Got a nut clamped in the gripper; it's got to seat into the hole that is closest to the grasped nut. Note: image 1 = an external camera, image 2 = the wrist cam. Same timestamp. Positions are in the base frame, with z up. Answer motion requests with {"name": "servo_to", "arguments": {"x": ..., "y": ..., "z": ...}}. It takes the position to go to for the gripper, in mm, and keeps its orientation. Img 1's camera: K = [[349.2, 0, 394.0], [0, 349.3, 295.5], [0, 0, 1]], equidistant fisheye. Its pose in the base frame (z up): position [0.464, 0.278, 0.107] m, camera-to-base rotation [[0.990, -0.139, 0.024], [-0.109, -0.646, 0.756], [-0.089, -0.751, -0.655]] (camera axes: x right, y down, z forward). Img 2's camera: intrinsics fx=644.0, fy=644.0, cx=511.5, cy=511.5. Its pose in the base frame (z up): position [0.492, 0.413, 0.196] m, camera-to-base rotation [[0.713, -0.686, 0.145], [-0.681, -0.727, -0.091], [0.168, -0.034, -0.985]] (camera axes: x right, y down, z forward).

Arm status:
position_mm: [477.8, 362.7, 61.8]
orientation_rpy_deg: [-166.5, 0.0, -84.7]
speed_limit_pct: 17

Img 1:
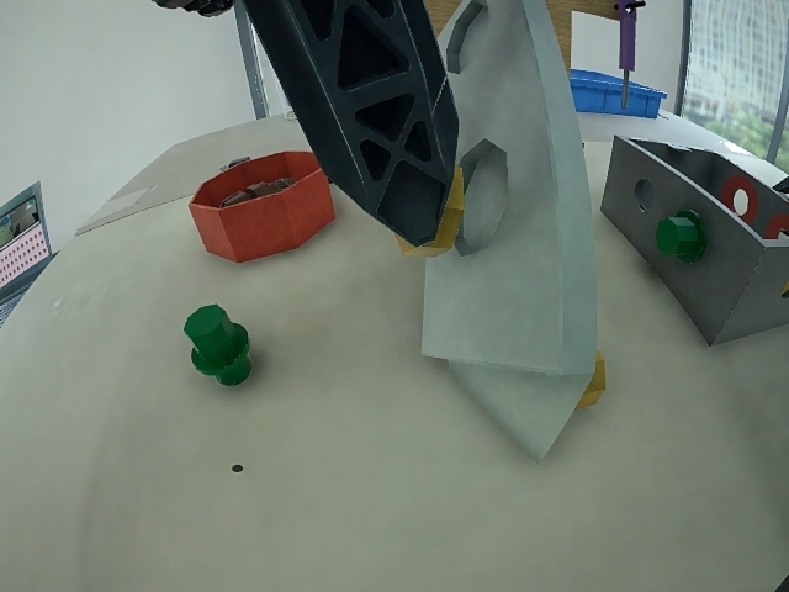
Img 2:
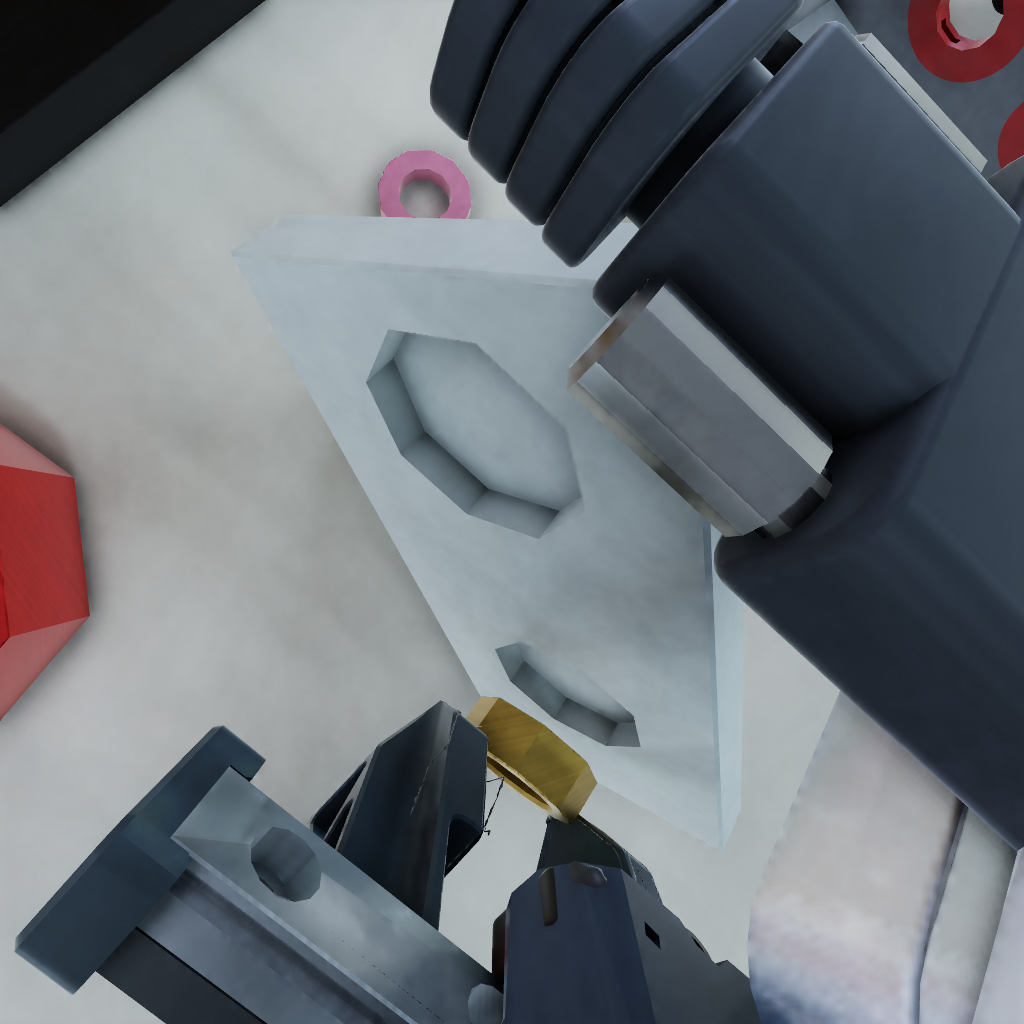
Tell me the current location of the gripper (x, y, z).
[477.8, 362.7, 61.8]
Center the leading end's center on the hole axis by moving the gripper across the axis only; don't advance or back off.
{"name": "servo_to", "arguments": {"x": 479.2, "y": 364.2, "z": 65.9}}
